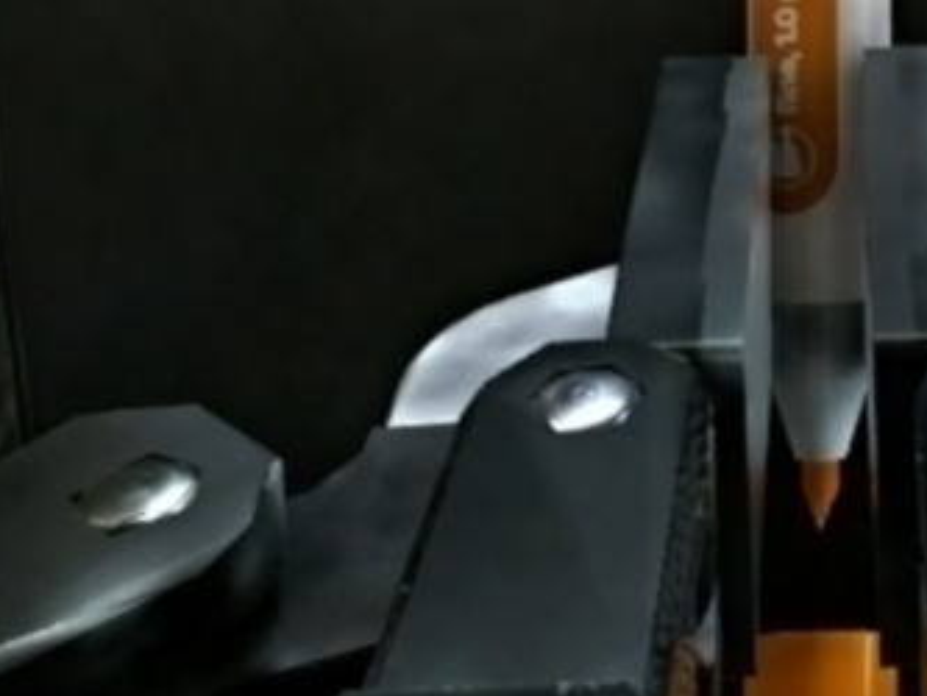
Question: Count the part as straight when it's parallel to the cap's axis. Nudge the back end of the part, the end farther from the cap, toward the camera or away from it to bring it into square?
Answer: Away from it
